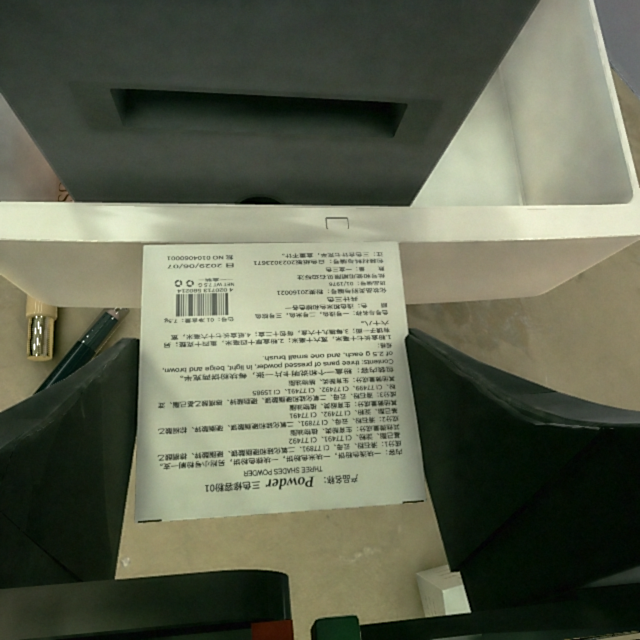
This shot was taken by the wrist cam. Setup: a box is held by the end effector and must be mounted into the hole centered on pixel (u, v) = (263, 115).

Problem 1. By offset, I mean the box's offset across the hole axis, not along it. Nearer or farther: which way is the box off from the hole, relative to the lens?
Farther
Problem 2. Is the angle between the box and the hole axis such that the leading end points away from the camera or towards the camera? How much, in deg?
1° away
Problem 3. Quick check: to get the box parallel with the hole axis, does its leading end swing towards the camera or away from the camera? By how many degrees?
1° towards
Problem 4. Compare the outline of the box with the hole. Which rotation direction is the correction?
Clockwise
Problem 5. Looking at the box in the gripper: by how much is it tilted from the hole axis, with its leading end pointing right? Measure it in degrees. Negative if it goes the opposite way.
-1
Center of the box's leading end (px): (273, 251)
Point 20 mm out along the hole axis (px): (265, 179)
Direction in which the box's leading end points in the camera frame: [-0.06, -0.96, 0.27]
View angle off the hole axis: 53°
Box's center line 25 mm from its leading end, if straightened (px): (275, 328)
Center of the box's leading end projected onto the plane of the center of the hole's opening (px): (272, 170)
